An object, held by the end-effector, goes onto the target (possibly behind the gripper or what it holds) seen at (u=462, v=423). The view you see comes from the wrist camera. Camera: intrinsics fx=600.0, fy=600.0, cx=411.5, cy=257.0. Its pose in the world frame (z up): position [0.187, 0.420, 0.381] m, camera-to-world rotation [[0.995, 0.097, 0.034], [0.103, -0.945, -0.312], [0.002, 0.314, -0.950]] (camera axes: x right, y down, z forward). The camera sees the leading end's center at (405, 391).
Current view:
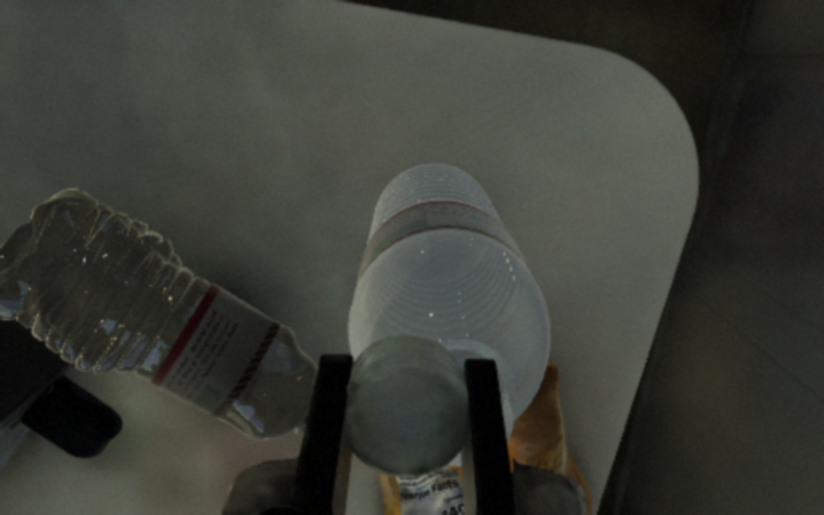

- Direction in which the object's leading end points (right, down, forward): [-0.02, -0.18, 0.98]
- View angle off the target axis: 34.1°
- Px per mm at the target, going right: 4.2
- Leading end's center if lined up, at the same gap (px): (464, 432)
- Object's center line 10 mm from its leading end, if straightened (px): (405, 417)
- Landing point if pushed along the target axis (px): (406, 383)
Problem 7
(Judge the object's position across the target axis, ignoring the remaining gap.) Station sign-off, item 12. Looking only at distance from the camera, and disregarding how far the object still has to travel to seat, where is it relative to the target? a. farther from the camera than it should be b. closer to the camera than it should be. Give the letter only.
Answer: b
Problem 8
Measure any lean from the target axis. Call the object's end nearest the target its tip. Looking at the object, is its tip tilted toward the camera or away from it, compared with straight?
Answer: away
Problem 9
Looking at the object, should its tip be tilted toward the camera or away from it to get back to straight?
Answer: toward
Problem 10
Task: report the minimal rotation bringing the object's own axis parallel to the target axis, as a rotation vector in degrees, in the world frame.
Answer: [8, 0, 0]
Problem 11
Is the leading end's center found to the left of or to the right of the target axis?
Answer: Left
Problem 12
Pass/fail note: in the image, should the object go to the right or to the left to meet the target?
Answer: To the right
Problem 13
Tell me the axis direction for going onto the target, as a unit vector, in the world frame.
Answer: [0.00, 0.00, -1.00]
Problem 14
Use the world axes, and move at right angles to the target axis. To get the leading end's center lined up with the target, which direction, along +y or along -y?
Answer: -y
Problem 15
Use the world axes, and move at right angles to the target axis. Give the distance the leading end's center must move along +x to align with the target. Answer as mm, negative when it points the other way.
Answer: 14.4
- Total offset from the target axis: 17.2 mm
